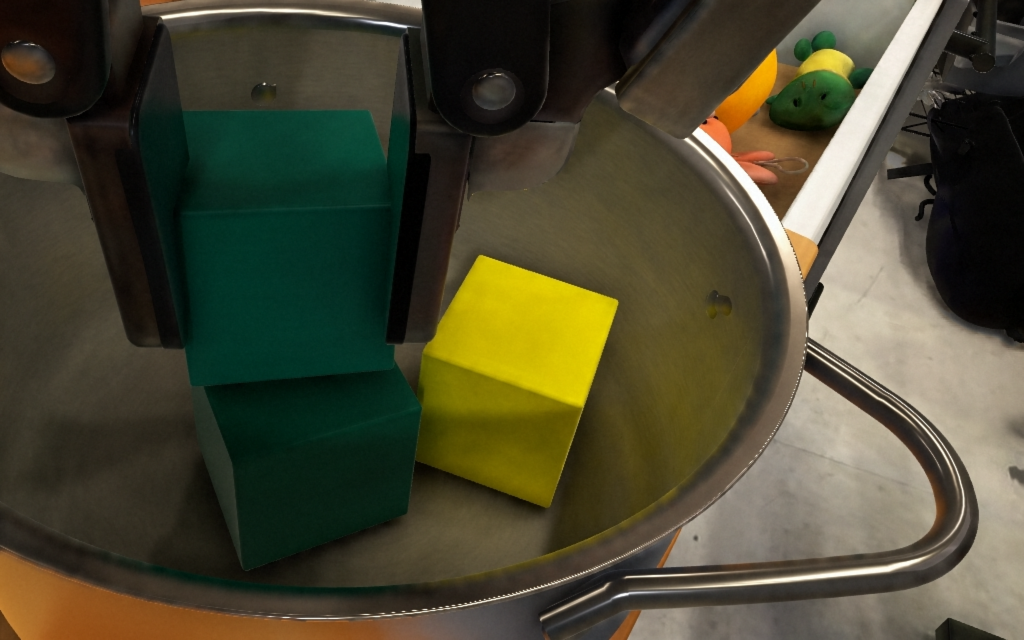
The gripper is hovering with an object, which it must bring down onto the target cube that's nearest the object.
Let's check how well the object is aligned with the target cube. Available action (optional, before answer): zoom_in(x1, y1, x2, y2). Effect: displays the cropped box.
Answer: zoom_in(70, 110, 560, 600)
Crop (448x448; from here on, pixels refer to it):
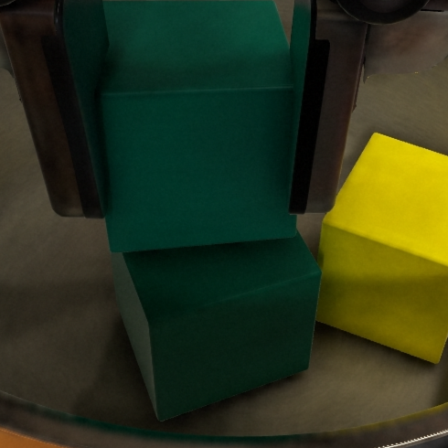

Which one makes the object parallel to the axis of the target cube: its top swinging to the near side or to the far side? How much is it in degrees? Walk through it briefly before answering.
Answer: If it were straight, the object would be seen about 47° from end-on
It's seen about 52° from end-on
Its top leans 52 - 47 = 5° to the far side, so its lower end points to the near side
Final answer: 5 degrees to the near side

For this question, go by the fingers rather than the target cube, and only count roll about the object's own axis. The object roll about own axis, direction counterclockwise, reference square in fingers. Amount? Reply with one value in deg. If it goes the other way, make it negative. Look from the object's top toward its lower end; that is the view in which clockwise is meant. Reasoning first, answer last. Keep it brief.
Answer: Across its lower end, its midline runs from x=111, y=197 to x=283, y=185
Square in the fingers, that would run from x=112, y=190 to x=284, y=191
So it's rolled about 7° counterclockwise
Final answer: 7

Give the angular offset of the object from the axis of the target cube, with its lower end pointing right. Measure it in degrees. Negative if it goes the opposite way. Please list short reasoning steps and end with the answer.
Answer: Lower end at x=199, y=191
20 mm back along its center line: x=194, y=92
If it were straight, that would be at x=198, y=99
The difference has a component of 3.3 px left
At about 6.51 px/mm, that's 3.3 / 6.51 = 0.5 mm
Its top leans asin(0.5 / 20) = 1° that way, so its lower end points right
Final answer: 1

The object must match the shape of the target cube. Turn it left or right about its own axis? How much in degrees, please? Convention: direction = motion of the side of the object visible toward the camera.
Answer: 14 degrees right

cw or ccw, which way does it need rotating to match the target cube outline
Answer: ccw

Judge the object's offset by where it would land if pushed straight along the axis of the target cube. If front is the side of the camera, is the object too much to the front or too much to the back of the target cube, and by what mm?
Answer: Too much to the back, 7.4 mm.

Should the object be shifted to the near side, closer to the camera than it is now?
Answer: Yes

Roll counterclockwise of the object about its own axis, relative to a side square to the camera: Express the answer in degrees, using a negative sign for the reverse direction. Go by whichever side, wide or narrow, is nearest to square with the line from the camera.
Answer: 2

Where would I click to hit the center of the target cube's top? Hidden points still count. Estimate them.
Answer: x=211, y=234

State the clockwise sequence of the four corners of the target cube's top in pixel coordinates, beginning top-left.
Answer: x=100, y=197, x=260, y=162, x=324, y=272, x=148, y=324

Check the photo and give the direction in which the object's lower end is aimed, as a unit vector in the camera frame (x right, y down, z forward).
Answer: [-0.12, 0.79, 0.61]

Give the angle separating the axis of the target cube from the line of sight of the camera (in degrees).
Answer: 43

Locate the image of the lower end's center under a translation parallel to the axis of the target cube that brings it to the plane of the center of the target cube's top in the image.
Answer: x=200, y=204
